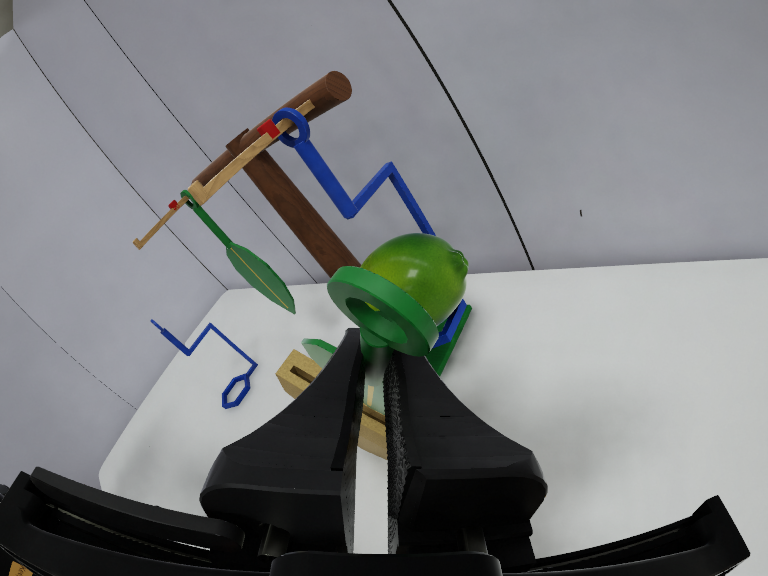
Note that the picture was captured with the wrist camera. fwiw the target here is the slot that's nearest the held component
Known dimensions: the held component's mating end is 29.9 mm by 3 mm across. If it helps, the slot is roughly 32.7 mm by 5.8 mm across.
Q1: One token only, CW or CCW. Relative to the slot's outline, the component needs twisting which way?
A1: CCW
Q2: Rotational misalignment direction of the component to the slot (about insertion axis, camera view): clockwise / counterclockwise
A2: clockwise
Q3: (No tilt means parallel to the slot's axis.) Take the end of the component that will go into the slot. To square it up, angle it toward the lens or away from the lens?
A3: Toward the lens
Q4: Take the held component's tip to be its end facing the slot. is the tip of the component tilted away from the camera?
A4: yes
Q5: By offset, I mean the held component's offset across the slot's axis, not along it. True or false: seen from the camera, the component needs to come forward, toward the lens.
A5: True
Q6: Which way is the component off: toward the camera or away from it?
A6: Away from the camera, 2.5 mm.
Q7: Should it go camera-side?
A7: Yes.
